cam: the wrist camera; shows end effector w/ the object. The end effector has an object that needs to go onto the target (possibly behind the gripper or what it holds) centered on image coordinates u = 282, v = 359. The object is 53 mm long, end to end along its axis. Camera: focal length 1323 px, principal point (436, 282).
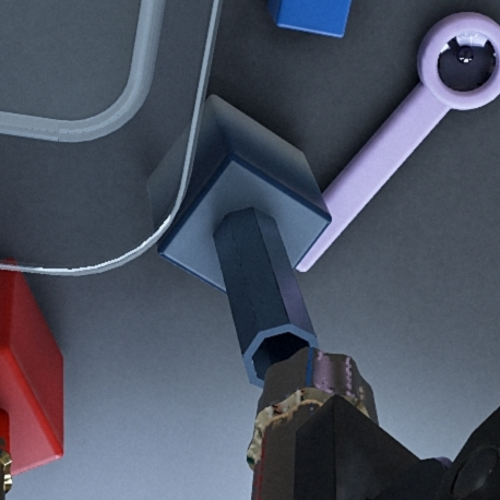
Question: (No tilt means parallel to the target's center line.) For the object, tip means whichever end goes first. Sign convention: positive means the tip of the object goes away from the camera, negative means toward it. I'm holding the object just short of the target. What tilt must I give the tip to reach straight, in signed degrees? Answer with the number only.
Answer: -9
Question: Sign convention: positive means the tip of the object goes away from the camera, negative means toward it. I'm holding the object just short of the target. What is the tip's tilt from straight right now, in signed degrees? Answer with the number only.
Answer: 9
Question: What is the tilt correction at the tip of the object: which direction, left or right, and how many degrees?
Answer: Left, 7°
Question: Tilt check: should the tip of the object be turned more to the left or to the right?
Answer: left
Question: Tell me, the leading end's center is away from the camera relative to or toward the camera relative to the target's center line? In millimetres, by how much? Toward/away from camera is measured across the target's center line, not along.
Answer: toward, 8 mm
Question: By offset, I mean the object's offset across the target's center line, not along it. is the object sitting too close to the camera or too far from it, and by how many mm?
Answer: too close to the camera, 8 mm
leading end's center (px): (315, 399)
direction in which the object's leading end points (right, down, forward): [-0.09, -0.34, 0.94]
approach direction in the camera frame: [-0.25, -0.44, 0.86]
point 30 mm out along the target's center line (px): (312, 460)
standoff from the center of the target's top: 27 mm
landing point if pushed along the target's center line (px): (288, 315)
